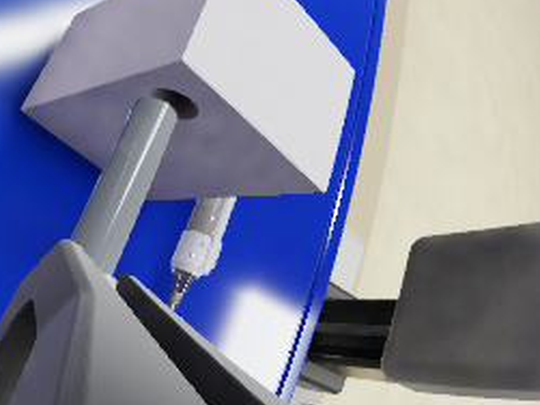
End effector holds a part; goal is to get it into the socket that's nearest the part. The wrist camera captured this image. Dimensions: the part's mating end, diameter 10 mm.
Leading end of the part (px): [155, 110]
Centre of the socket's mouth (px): [173, 104]
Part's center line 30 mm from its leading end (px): [102, 233]
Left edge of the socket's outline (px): [149, 93]
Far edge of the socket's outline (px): [168, 115]
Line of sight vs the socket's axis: 62°
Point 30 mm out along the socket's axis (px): [119, 226]
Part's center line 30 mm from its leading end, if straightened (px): [99, 234]
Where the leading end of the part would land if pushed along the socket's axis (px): [161, 97]
